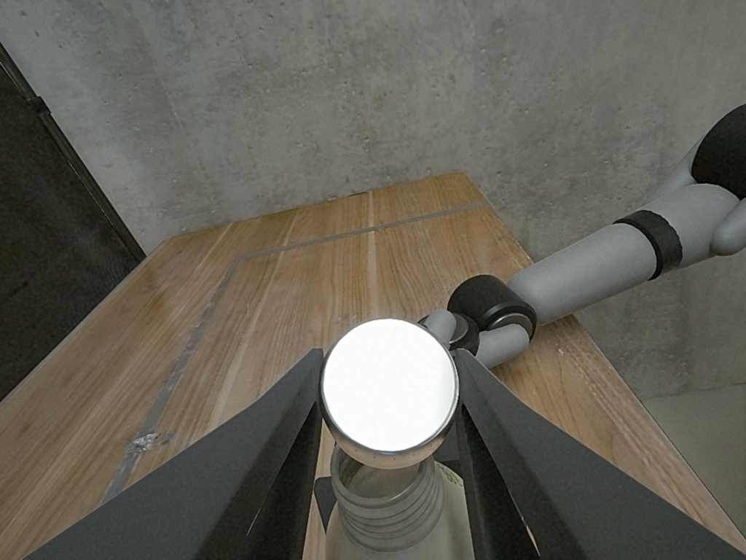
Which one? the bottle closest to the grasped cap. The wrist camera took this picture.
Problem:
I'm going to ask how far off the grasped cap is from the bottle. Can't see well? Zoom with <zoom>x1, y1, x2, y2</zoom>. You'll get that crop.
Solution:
<zoom>300, 270, 540, 510</zoom>
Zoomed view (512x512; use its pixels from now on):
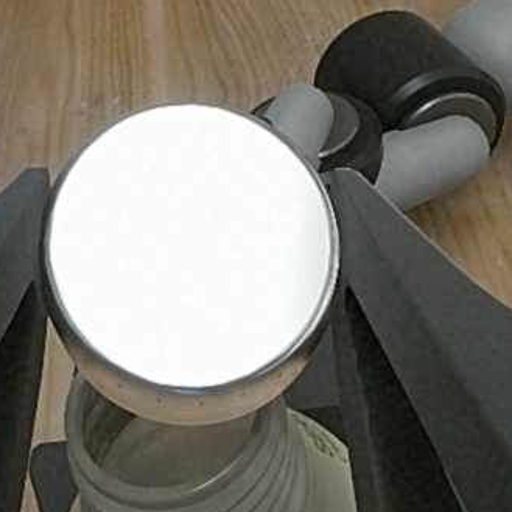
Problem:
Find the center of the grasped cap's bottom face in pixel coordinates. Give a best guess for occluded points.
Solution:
(188, 273)
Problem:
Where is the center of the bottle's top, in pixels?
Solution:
(165, 394)
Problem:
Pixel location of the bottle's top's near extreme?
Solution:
(193, 493)
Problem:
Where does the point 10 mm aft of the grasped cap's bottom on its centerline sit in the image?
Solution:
(188, 251)
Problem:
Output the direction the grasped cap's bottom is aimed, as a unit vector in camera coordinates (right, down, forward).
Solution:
[0.03, 0.53, 0.85]
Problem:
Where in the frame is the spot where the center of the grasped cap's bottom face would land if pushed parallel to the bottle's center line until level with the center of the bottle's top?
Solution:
(222, 390)
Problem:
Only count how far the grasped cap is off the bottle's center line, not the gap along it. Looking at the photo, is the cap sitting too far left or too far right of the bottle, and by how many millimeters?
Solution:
Too far right, 8.5 mm
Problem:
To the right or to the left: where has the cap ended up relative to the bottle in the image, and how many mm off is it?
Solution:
To the right, 8.5 mm
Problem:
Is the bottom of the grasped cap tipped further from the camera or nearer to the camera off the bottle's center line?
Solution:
Further
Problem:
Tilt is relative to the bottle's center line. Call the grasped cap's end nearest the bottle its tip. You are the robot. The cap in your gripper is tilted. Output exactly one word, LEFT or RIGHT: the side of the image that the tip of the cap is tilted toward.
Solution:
LEFT
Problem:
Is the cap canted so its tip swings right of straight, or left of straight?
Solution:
Left
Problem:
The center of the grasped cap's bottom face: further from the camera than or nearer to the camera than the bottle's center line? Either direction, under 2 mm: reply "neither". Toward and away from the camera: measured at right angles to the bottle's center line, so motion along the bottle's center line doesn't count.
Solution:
Nearer
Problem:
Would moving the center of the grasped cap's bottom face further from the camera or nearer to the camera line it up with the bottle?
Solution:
Further
